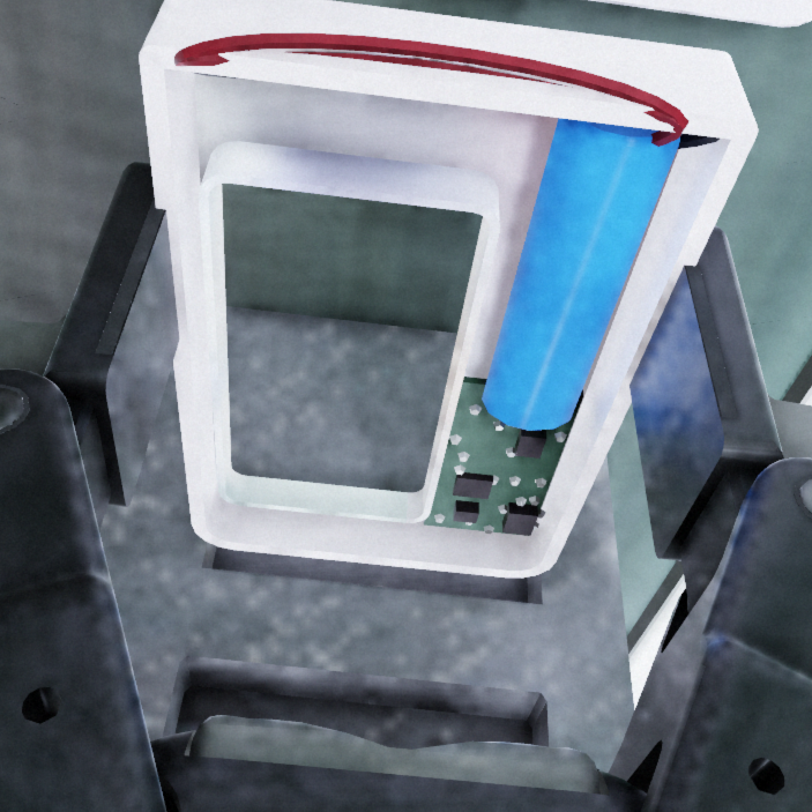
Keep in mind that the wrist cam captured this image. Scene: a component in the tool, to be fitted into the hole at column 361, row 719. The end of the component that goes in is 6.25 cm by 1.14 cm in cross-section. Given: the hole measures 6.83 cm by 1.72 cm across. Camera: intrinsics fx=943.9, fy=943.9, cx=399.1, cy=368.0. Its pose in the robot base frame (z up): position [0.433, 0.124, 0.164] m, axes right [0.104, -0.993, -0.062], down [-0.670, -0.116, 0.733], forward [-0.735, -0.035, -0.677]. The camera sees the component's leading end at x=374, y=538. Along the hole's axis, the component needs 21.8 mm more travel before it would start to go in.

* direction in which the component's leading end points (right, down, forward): [-0.11, 0.68, 0.73]
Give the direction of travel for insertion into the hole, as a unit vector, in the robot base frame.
[-1.00, 0.00, 0.00]
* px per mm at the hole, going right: 5.6
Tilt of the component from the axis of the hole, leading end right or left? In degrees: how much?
0°
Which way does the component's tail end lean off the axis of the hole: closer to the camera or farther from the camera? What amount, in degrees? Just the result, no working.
1° farther
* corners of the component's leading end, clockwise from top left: x=221, y=496, x=527, y=528, x=530, y=580, x=210, y=547
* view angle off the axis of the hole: 22°
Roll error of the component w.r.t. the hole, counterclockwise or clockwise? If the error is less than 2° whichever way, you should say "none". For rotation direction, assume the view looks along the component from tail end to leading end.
none
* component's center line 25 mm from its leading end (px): x=387, y=452
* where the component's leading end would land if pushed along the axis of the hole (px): x=364, y=597
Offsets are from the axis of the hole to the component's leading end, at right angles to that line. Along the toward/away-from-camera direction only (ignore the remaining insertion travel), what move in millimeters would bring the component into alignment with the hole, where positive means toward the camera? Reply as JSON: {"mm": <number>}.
{"mm": 24.1}
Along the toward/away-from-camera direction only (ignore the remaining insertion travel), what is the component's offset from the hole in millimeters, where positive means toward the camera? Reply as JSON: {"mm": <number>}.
{"mm": -24.1}
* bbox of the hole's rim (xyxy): [159, 654, 550, 788]
